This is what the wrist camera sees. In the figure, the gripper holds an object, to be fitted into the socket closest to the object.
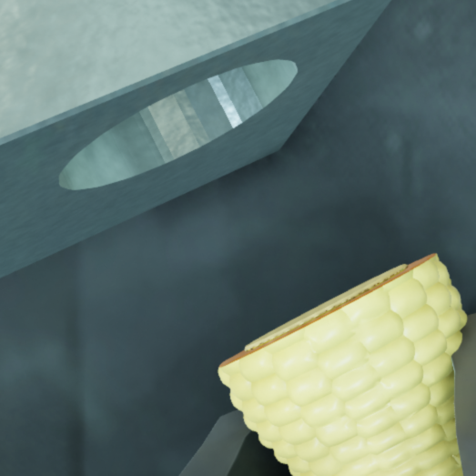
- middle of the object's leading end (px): (324,305)
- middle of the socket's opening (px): (181,127)
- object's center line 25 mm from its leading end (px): (400,452)
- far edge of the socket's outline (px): (195,149)
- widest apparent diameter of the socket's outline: 264 px
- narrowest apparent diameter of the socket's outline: 59 px
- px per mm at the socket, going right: 6.5
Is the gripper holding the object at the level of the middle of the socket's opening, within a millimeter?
no
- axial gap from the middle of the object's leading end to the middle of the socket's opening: 35 mm
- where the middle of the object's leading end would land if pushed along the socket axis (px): (223,110)
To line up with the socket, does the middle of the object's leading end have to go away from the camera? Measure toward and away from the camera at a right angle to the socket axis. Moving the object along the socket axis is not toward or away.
no
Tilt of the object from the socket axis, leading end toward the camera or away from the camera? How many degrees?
toward, 1.4°
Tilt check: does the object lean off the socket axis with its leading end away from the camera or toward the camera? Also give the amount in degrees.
toward, 1.4°
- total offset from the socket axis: 8 mm
